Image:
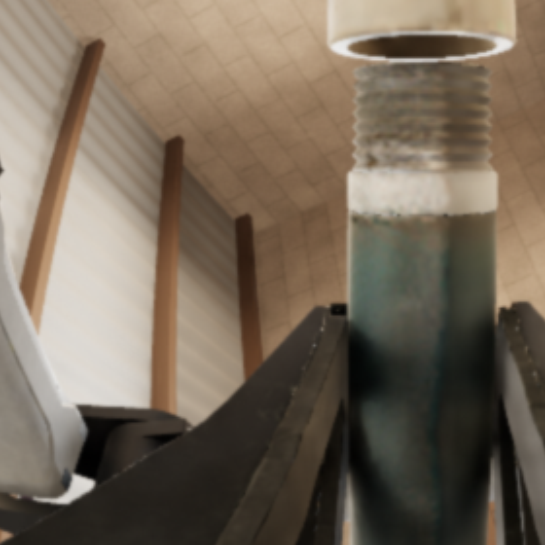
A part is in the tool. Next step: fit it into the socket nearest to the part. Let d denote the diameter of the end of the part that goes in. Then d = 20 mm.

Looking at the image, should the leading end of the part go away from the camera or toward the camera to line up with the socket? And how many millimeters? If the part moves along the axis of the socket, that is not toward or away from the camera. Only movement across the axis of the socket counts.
0 mm
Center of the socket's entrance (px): [421, 48]
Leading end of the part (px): [422, 71]
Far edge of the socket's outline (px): [422, 58]
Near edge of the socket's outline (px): [421, 34]
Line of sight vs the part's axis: 82°
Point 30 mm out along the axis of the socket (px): [424, 255]
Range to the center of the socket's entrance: 9.9 cm
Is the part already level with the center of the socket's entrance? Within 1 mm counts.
No
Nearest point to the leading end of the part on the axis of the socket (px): [422, 71]
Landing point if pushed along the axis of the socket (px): [422, 47]
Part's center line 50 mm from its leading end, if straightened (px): [425, 408]
